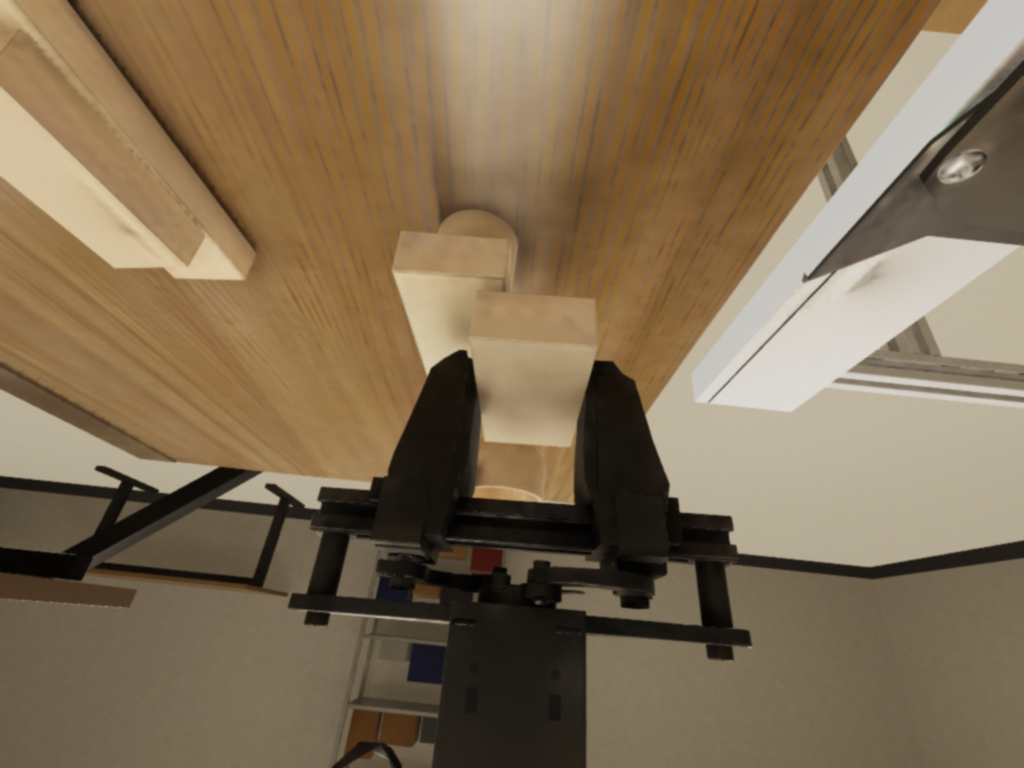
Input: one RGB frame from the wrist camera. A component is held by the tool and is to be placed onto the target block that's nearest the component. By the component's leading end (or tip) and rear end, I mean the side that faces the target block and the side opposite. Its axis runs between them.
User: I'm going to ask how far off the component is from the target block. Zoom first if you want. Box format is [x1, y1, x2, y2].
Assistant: [230, 10, 800, 580]
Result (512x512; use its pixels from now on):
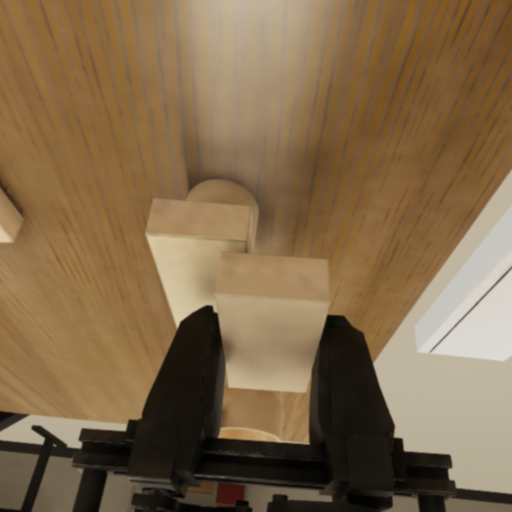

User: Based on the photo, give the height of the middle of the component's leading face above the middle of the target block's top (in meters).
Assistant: 0.0066 m

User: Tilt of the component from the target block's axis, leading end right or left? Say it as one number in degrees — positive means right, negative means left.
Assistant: -1

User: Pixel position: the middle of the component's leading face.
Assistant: (271, 315)

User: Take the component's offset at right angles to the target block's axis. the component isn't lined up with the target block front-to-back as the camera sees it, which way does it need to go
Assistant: back, away from the camera

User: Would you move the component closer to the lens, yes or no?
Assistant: No

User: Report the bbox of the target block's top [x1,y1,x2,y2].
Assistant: [141, 232, 253, 342]

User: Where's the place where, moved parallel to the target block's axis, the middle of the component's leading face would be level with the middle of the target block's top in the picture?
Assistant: (272, 299)

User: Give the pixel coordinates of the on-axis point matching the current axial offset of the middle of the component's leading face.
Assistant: (204, 313)

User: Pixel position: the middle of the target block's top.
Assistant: (207, 297)

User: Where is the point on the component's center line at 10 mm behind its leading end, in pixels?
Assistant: (269, 341)

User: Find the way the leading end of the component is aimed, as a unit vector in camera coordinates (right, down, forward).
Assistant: [0.08, -0.86, 0.50]

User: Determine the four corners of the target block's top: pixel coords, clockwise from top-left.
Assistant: (141, 232), (249, 239), (253, 342), (178, 337)

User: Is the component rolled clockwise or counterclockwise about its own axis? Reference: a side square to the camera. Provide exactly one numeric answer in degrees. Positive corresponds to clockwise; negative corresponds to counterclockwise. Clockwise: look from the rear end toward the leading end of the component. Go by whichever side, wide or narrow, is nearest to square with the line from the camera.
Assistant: 0
